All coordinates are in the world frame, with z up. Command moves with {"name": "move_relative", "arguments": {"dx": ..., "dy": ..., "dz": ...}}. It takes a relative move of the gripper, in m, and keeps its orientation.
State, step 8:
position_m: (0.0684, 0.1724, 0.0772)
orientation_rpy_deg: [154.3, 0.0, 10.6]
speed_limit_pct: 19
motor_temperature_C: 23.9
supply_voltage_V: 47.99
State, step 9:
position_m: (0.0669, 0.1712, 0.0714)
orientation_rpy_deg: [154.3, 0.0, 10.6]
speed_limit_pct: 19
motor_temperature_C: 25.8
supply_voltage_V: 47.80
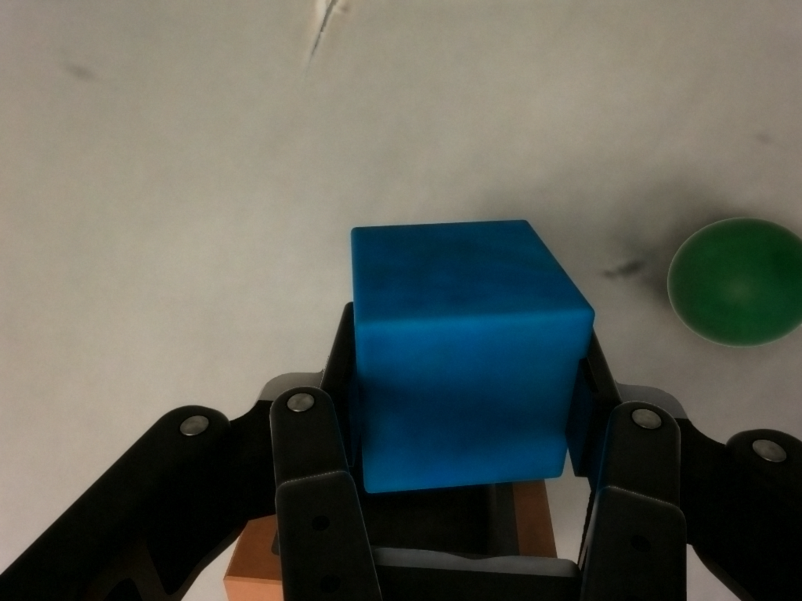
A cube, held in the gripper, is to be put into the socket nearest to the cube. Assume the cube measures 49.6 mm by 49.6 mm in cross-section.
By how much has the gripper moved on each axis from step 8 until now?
(-0.0015, -0.0012, -0.0058)
